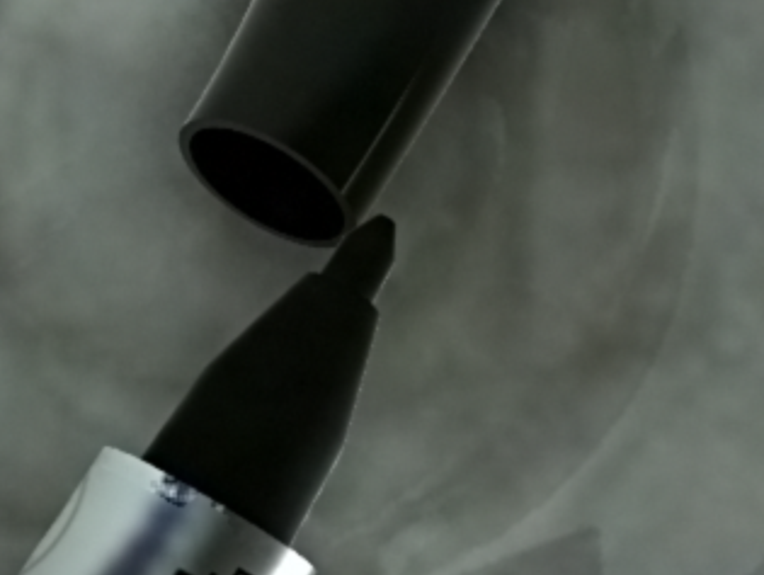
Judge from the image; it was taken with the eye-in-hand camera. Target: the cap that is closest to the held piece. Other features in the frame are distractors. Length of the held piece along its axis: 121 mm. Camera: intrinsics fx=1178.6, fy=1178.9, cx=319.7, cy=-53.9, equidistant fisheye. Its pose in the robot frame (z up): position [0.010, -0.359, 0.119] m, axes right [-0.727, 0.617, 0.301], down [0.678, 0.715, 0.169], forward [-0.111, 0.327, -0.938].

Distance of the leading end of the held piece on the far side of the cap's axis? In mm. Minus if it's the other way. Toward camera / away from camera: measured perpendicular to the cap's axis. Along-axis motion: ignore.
-8

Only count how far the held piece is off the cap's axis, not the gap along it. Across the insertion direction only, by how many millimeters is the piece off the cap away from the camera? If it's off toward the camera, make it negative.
-8 mm

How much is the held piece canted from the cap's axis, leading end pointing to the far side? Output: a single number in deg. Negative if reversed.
-4

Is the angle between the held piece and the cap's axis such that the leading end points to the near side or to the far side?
near side

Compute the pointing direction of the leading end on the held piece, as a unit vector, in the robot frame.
[-0.89, -0.02, -0.46]

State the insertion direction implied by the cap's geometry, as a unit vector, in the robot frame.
[-0.86, 0.00, -0.52]

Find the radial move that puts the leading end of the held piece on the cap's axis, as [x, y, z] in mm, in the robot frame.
[5.9, -3.3, -9.7]

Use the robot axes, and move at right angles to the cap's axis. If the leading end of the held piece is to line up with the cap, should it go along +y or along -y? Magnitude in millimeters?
-y, 3 mm
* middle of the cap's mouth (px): (265, 186)
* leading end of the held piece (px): (388, 217)
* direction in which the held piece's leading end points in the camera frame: [0.49, -0.70, 0.53]
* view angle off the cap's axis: 66°
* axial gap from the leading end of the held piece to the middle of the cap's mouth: 1 mm
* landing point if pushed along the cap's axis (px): (393, 207)
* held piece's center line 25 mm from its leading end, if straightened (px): (205, 529)
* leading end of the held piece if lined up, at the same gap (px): (259, 195)
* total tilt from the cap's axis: 4°
